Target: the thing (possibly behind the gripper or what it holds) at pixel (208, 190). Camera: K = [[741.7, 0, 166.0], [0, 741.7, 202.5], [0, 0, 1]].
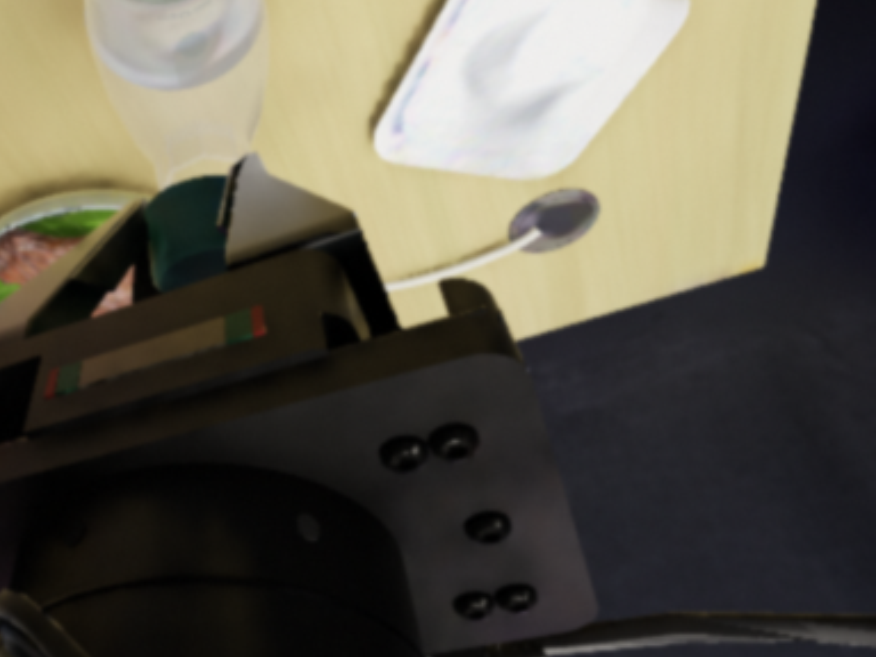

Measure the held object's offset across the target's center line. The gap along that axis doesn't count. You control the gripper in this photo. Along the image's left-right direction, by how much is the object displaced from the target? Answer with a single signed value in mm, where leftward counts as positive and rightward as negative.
+1.6 mm
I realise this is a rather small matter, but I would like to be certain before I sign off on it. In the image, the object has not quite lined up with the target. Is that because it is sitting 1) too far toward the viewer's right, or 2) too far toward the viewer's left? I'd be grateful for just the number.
2
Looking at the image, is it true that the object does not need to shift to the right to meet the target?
No
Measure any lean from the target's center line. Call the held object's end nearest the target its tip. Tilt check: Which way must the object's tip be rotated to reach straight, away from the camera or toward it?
The tip must be rotated 11° away from the camera.
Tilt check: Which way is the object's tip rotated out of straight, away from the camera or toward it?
The tip is rotated 11° toward the camera.
